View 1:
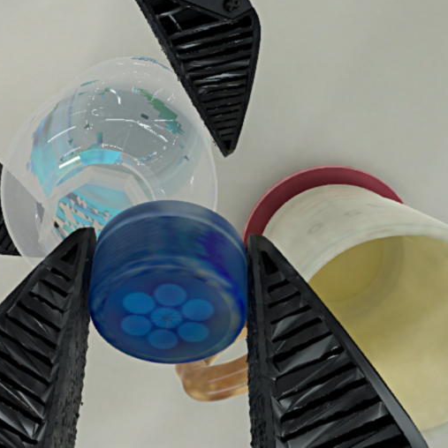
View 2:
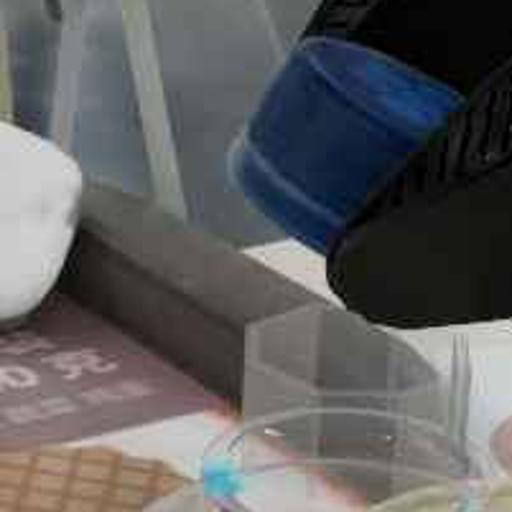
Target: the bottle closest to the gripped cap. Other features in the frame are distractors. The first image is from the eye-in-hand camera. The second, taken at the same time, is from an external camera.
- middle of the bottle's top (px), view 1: (95, 233)
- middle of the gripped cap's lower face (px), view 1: (170, 256)
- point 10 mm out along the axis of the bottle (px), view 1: (90, 247)
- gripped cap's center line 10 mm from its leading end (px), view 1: (167, 292)
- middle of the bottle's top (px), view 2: (357, 348)
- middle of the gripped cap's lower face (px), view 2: (349, 226)
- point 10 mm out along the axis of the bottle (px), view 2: (362, 264)
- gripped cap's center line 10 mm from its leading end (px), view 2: (392, 152)
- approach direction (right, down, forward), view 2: [-0.11, 0.92, 0.39]
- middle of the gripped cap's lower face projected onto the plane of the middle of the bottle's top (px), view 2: (345, 289)
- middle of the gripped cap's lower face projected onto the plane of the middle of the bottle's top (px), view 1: (169, 245)
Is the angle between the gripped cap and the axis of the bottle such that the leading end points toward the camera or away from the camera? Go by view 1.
toward
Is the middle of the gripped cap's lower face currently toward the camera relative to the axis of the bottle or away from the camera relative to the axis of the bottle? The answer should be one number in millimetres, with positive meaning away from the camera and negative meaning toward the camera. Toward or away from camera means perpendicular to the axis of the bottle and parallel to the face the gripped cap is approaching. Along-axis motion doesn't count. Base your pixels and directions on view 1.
0.4
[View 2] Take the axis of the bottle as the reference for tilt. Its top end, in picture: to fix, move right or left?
left
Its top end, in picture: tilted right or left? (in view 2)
right
